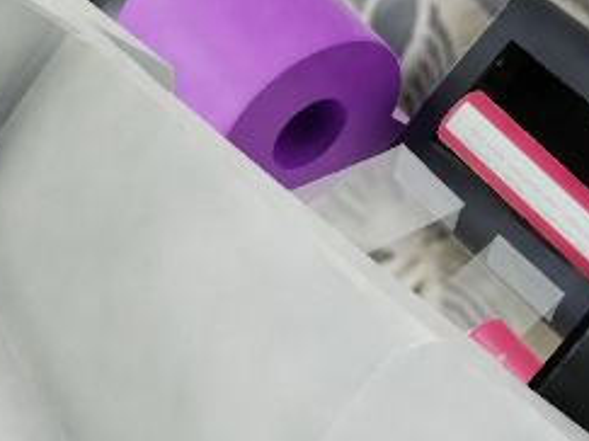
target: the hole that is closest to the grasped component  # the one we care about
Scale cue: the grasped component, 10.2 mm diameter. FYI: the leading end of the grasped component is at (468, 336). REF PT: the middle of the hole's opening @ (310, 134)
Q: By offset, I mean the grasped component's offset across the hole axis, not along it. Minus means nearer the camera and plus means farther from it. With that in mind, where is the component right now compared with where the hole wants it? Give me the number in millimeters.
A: -7.3 mm
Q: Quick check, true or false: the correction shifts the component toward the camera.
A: False
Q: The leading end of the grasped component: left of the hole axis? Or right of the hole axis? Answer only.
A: left
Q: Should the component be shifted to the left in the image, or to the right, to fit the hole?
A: It should be shifted to the right.
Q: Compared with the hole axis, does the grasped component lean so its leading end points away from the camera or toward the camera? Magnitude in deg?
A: toward, 0.2°
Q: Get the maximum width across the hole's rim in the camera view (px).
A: 91 px
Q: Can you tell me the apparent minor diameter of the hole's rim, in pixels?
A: 47 px
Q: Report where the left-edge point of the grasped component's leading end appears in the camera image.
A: (442, 360)
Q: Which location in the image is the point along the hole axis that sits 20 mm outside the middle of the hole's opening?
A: (383, 214)
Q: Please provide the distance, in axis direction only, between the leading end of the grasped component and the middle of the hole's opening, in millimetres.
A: 47.0 mm
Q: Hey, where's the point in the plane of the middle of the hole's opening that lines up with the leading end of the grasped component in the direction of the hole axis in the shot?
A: (280, 128)
